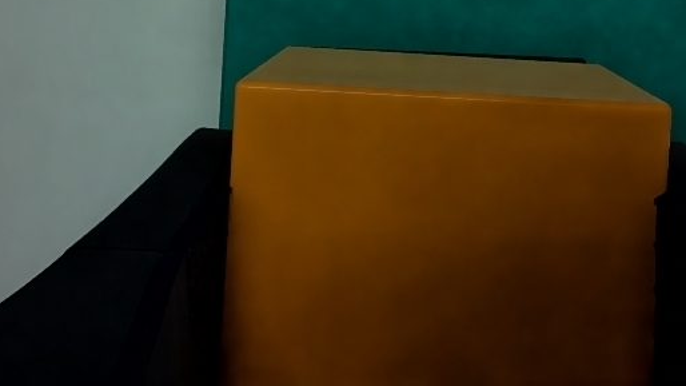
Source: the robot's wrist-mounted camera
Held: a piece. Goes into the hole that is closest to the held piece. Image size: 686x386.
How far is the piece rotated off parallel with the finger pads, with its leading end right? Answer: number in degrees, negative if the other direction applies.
0
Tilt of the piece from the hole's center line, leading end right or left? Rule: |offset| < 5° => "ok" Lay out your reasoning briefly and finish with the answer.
Leading end at (435, 211)
30 mm back along its center line: (438, 278)
If it were straight, that would be at (452, 239)
The difference has a component of 14.5 px left
At about 9.97 px/mm, that's 14.5 / 9.97 = 1.5 mm
Its back end leans asin(1.5 / 30) = 3° that way, so its leading end points right
Answer: ok
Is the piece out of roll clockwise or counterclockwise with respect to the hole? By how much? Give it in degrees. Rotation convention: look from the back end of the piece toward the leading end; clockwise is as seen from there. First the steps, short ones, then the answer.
Across its leading end, its midline runs from (277, 201) to (593, 221)
Matched to the hole, that would run from (277, 204) to (594, 218)
So it's rolled about 1° clockwise
Answer: clockwise, 1°
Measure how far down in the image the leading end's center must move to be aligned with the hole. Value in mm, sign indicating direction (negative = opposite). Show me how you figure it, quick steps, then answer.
Leading end at (435, 211), hole at (433, 202)
Gap along the axis ≈ 9.3 mm
Pushed straight in, it lands at (431, 205)
Its miss has a component of 2.5 px down in the image
Scale that way ≈ 7.49 px/mm
Offset = 2.5 / 7.49 = 0.3 mm
Answer: -0.3
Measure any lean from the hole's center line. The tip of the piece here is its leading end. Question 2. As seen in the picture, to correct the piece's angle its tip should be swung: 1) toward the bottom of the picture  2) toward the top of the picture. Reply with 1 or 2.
1
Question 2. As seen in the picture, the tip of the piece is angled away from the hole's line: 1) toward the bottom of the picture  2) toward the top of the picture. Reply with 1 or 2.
2
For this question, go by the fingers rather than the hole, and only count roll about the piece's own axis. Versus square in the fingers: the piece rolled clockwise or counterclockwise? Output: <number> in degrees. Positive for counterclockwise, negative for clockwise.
-1
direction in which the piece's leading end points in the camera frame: [0.02, -0.04, 1.00]
